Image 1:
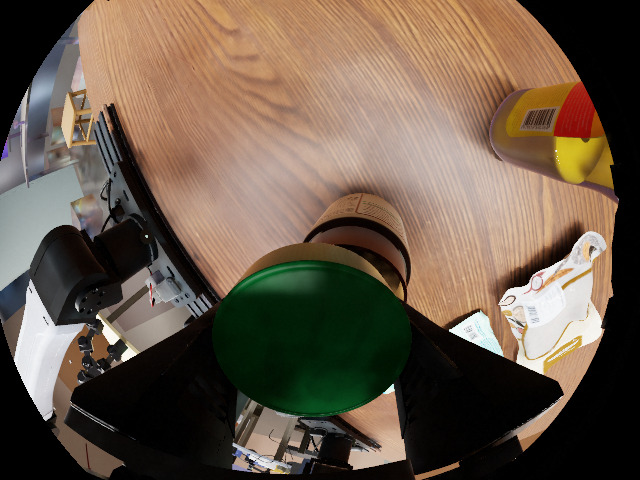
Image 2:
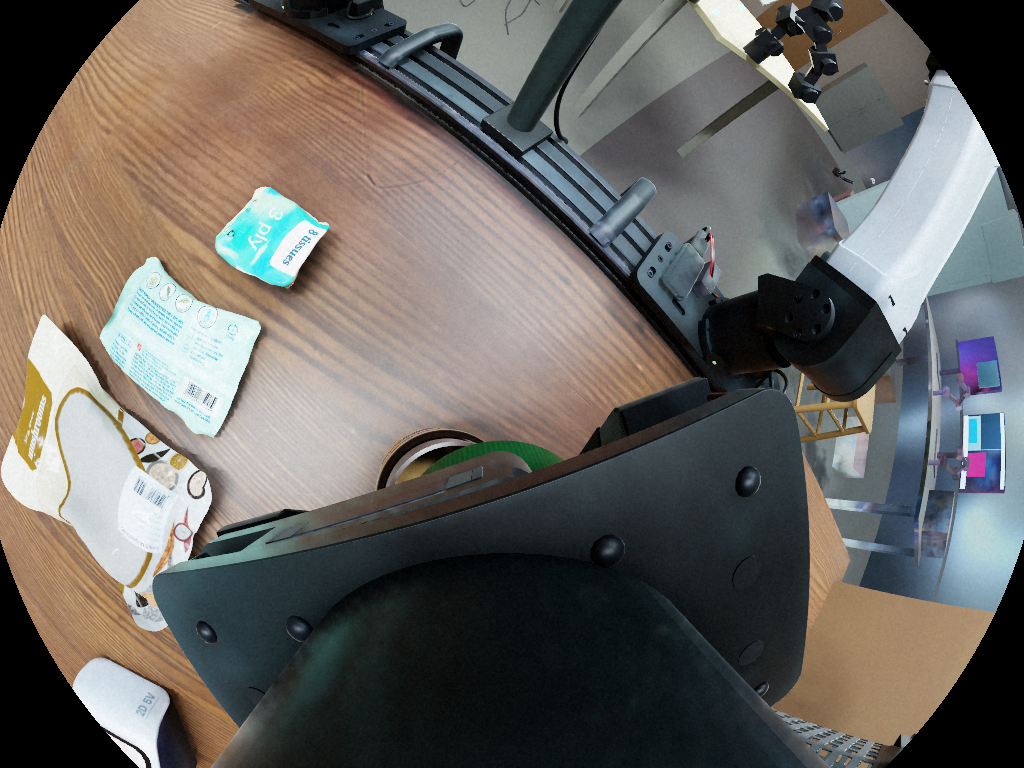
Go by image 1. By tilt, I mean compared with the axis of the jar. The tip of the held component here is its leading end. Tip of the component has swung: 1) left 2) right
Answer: 1
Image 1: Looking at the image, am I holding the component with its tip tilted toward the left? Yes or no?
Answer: Yes
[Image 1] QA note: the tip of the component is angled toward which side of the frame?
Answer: Left
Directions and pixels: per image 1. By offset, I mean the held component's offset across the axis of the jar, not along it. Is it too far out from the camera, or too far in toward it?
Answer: Too far in toward the camera, 1.3 mm.
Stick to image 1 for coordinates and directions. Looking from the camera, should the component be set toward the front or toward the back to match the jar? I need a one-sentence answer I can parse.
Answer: It should be set toward the back.
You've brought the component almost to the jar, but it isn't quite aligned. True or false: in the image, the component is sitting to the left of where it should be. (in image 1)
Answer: True
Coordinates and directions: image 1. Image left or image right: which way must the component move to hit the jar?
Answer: Image right
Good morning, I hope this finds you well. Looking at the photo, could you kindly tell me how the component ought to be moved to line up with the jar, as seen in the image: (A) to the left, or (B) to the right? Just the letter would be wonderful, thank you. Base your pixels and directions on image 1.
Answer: B
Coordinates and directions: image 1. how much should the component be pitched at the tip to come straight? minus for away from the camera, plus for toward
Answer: +19°
